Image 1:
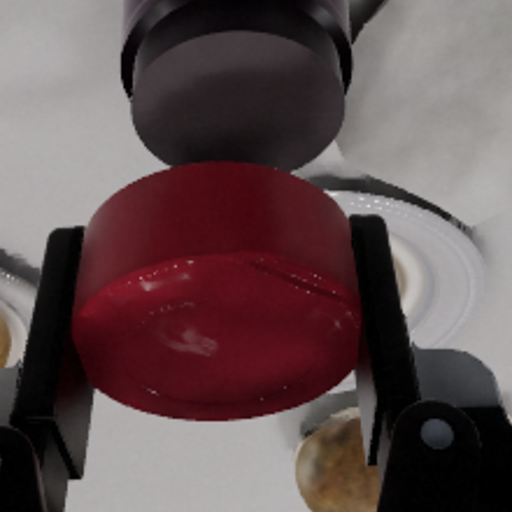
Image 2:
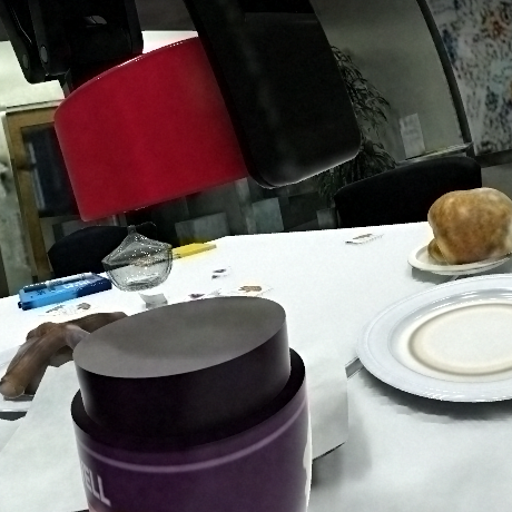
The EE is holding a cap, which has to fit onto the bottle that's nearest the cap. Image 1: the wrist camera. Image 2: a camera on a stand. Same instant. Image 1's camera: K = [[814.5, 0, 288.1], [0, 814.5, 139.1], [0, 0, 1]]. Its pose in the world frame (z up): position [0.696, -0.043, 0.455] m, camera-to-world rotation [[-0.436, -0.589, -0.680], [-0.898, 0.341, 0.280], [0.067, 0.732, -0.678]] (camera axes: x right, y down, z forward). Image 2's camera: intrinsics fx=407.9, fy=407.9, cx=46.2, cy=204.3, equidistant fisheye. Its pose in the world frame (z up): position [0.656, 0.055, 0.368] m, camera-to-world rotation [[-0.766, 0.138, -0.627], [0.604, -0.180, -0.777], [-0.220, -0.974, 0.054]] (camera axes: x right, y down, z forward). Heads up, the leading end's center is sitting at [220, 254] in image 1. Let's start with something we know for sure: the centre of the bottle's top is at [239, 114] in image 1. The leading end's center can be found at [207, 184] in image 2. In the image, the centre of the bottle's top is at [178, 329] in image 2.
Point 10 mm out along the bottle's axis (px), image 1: [240, 152]
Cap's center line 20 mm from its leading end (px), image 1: [221, 350]
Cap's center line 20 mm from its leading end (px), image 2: [175, 85]
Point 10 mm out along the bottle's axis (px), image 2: [169, 280]
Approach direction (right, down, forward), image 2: [0.22, 0.97, -0.05]
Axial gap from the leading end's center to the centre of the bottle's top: 0.026 m
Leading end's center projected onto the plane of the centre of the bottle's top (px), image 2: [232, 316]
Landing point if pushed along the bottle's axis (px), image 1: [218, 149]
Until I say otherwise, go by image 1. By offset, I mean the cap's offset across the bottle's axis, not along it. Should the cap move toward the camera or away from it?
toward
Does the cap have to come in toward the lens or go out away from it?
in
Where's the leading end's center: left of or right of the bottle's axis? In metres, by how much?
Left, 0.004 m
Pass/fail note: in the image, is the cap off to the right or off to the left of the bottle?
Off to the left
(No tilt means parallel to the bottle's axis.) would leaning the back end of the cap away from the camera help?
yes
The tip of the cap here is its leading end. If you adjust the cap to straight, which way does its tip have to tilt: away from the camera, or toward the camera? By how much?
Toward the camera, 3 degrees
